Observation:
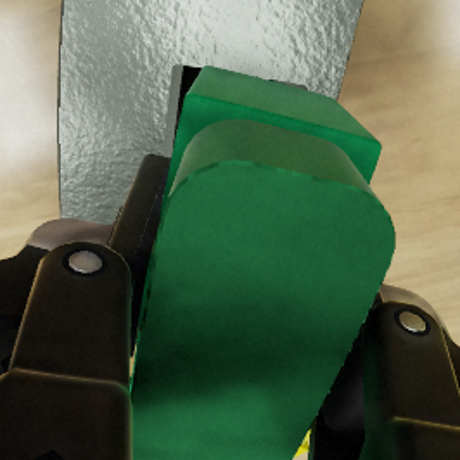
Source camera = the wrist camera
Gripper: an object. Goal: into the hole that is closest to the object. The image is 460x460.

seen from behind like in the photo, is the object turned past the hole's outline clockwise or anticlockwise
clockwise

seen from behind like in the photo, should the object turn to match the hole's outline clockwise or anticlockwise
anticlockwise

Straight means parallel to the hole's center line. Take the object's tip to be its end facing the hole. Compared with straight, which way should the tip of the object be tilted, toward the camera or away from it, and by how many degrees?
Toward the camera, 9°

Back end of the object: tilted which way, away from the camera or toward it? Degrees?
Toward the camera, 9°

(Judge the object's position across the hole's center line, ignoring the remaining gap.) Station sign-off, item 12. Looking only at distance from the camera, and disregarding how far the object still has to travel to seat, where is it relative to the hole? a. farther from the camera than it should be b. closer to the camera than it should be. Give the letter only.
b

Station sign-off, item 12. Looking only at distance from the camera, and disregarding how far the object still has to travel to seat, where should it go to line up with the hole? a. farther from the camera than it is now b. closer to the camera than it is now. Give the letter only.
a

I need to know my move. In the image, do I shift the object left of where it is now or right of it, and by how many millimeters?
Left of it, 4.4 mm

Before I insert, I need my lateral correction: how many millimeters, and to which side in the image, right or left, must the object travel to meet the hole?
4.4 mm, left
